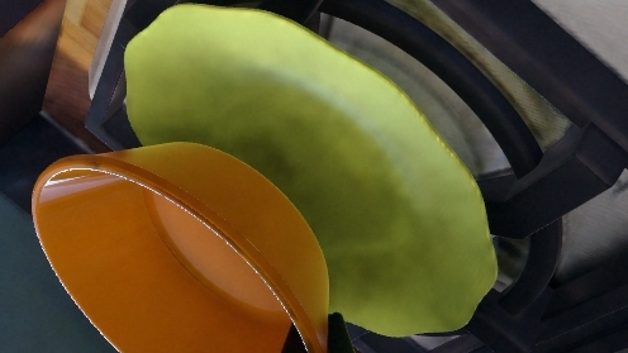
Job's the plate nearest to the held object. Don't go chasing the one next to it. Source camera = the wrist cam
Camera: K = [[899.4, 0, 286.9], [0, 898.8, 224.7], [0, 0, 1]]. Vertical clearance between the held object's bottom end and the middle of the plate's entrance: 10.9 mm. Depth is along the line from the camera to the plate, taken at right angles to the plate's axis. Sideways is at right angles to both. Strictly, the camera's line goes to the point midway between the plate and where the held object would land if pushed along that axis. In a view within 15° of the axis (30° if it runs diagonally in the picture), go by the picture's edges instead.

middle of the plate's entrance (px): [289, 191]
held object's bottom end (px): [236, 232]
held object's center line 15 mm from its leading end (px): [199, 274]
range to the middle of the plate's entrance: 20.9 cm
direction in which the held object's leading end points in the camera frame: [0.54, -0.63, 0.56]
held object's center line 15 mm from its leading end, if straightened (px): [200, 277]
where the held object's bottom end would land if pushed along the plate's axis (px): [260, 201]
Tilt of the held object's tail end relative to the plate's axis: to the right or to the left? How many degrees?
left, 2°
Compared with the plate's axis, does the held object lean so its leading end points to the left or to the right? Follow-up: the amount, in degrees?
right, 2°
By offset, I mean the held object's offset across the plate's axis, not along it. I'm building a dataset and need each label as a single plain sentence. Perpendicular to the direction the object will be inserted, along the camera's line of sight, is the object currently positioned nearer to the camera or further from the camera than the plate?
It is positioned further from the camera.
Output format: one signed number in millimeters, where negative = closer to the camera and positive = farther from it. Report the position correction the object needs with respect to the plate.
-11.7
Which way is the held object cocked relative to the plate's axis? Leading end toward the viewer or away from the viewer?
away
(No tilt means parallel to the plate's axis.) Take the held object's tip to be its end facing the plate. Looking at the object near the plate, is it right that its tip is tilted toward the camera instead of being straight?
No
